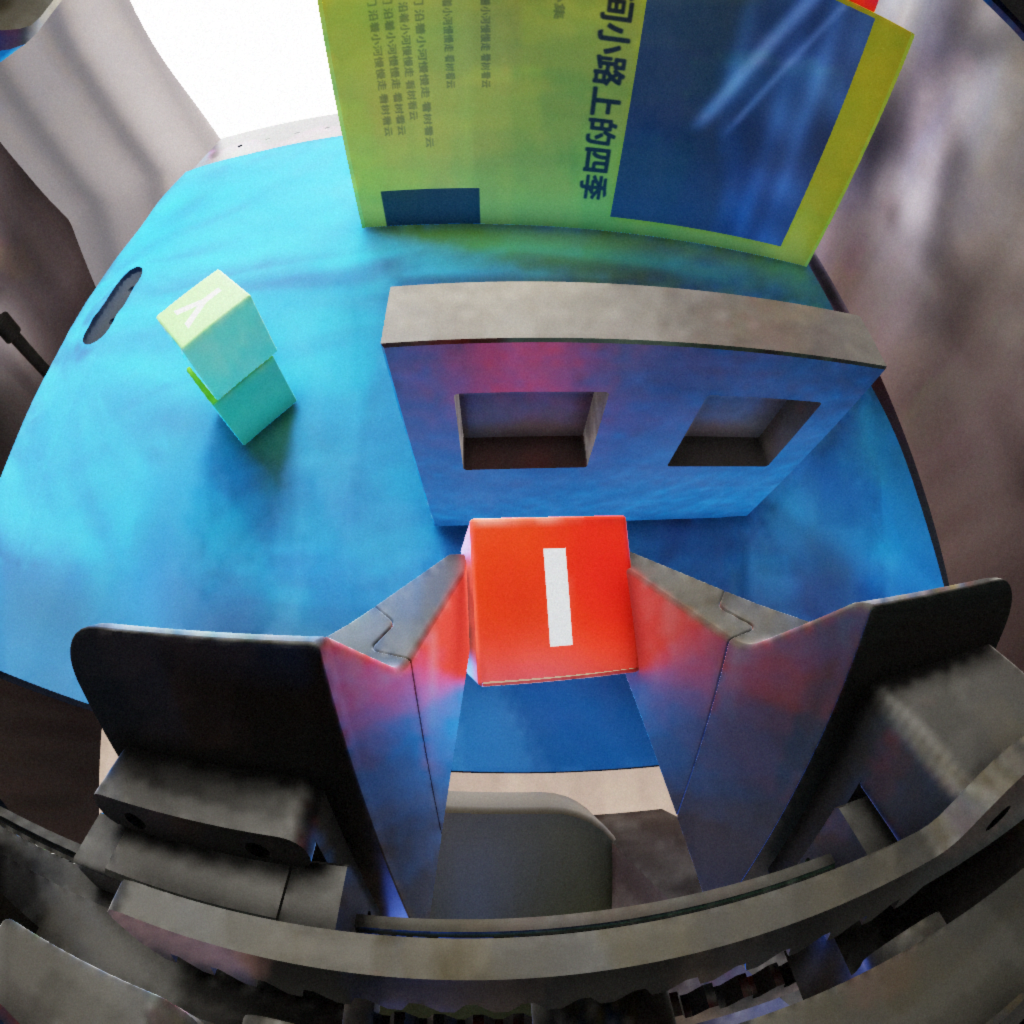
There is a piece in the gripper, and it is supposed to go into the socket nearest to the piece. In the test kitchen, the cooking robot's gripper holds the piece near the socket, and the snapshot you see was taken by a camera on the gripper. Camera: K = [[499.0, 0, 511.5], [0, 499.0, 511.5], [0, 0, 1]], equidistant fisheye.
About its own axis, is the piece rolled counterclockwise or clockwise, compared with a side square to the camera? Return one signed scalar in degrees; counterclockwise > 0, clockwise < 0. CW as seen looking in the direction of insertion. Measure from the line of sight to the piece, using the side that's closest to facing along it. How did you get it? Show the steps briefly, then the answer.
Across its leading end, its midline runs from [464, 534] to [601, 531]
Square to the camera, that would run from [465, 537] to [605, 527]
So it's rolled about 12° clockwise
So: -12
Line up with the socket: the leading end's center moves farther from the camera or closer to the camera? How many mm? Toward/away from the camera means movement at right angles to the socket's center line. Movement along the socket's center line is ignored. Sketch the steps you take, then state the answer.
Leading end at [535, 532], socket at [528, 434]
Gap along the axis ≈ 28.2 mm
Pushed straight in, it lands at [527, 421]
Its miss has a component of 12.7 px closer to the camera
Scale that way ≈ 2.28 px/mm
Offset = 12.7 / 2.28 = 5.6 mm
So: farther, 5.6 mm
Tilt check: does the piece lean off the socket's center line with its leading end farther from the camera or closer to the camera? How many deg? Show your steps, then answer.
Leading end at [535, 532]
20 mm back along its center line: [541, 627]
If it were straight, that would be at [540, 626]
The difference has a component of 3.1 px farther from the camera
At about 0.91 px/mm, that's 3.1 / 0.91 = 3.4 mm
Its rear end leans asin(3.4 / 20) = 10° that way, so its leading end points closer to the camera
So: closer, 10°
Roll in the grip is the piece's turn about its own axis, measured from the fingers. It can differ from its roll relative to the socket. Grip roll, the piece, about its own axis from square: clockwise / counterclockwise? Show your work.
Across its leading end, its midline runs from [464, 534] to [601, 531]
Square in the fingers, that would run from [464, 536] to [603, 529]
So it's rolled about 7° clockwise
So: clockwise
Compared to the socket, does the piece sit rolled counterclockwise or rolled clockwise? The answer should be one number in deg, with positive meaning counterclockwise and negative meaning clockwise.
-7
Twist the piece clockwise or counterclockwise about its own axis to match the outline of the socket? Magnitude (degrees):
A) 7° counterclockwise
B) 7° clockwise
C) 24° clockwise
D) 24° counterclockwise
A
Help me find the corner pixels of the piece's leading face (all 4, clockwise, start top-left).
[469, 517], [626, 514], [582, 544], [460, 547]
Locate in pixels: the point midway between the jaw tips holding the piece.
[527, 576]
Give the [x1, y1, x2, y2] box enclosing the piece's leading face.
[460, 514, 626, 547]
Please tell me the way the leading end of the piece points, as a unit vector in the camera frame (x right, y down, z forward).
[-0.06, -0.97, 0.25]
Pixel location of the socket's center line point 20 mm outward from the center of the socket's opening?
[533, 508]
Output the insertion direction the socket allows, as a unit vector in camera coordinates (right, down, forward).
[-0.04, -0.91, 0.41]
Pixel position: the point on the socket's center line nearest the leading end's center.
[535, 542]
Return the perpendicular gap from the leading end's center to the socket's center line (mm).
5.6 mm
